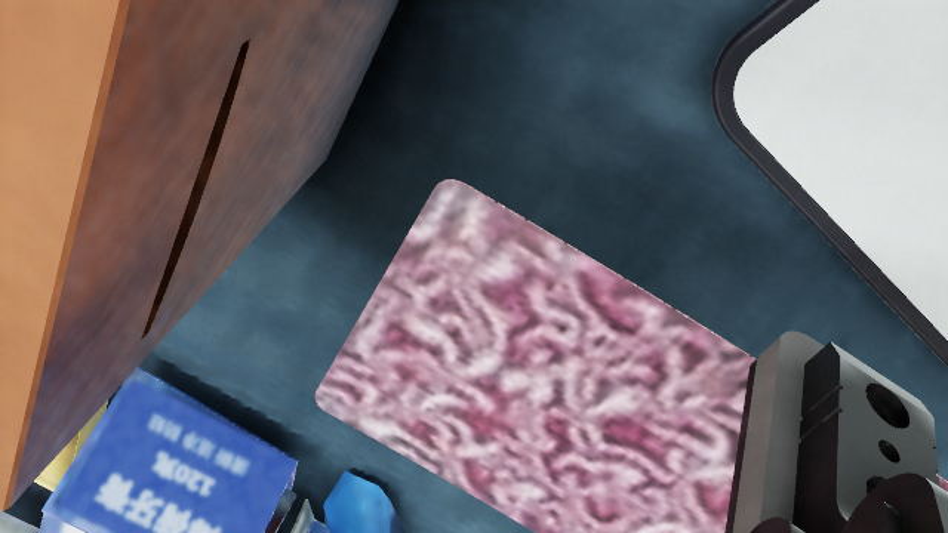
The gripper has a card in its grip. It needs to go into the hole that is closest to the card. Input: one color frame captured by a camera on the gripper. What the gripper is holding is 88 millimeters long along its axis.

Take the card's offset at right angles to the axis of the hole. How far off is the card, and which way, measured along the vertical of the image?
2 mm toward the top
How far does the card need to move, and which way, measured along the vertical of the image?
2 mm toward the bottom
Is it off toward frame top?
Yes
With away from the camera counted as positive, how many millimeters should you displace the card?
-12 mm
